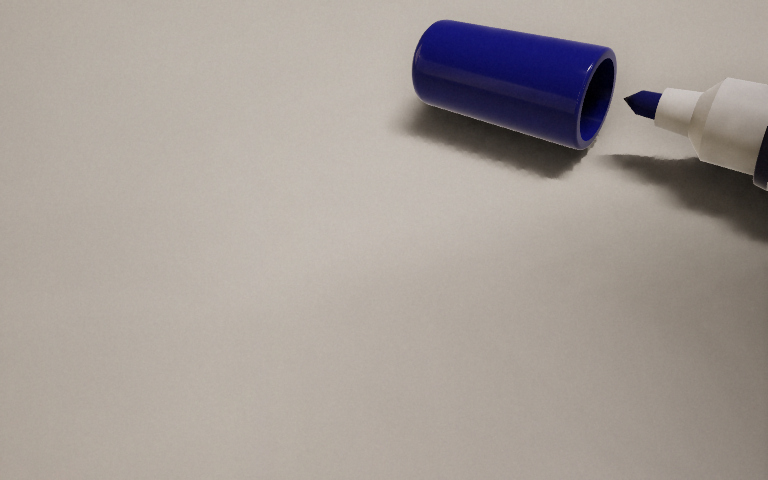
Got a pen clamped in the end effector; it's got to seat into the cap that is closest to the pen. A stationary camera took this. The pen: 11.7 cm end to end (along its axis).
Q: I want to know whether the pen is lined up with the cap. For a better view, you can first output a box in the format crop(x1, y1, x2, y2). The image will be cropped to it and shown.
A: crop(448, 0, 768, 320)
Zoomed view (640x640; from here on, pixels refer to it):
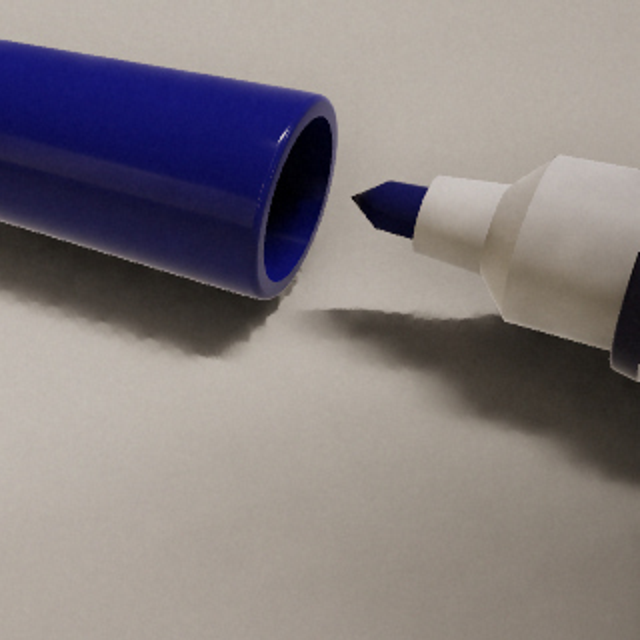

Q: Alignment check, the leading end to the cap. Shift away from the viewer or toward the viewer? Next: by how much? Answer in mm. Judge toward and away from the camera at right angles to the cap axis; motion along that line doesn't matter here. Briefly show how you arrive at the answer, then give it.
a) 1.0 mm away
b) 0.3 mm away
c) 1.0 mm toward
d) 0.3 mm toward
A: Leading end at (350, 197), cap at (298, 200)
Gap along the axis ≈ 4.8 mm
Pushed straight in, it lands at (299, 185)
Its miss has a component of 3.4 px toward the viewer
Scale that way ≈ 3.27 px/mm
Offset = 3.4 / 3.27 = 1.0 mm
=> a
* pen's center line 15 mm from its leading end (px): (521, 236)
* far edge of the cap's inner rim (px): (322, 205)
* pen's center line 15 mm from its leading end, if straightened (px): (521, 236)
